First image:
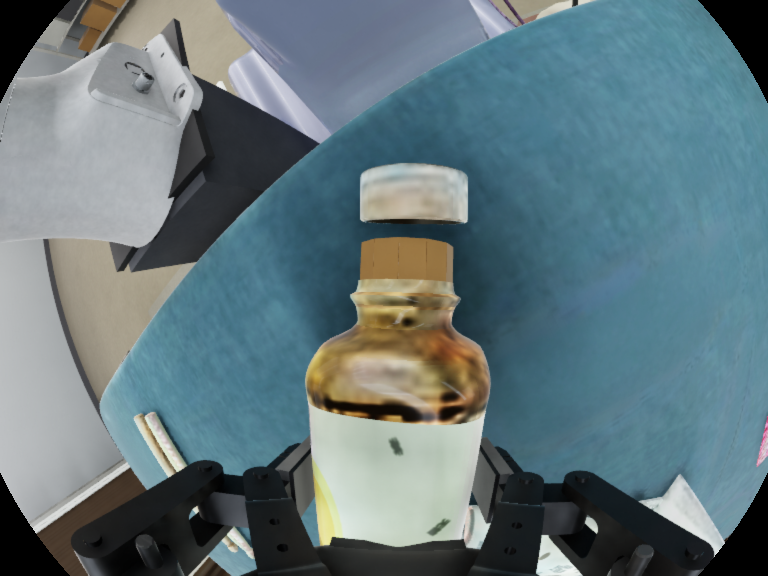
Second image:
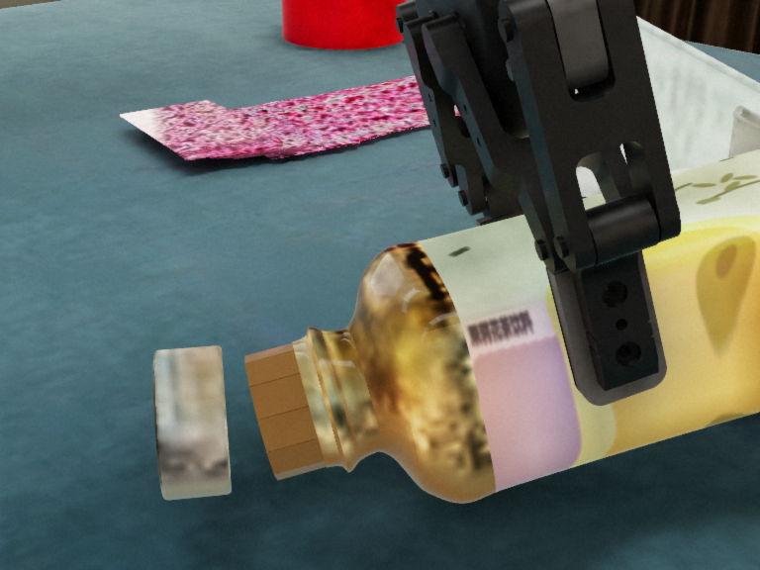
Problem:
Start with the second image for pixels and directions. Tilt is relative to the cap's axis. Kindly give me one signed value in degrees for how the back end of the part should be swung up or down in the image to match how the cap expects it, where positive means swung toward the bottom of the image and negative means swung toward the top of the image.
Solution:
+10.9°
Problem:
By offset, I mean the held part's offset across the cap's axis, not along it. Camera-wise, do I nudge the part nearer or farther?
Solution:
farther
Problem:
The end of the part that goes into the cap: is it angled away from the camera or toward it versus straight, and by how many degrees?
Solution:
Away from the camera, 5.1°
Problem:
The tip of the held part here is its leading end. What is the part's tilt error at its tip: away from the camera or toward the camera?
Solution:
The tip is off by 5.1° away from the camera.
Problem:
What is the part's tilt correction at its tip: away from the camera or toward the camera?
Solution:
The tip needs 5.1° toward the camera.
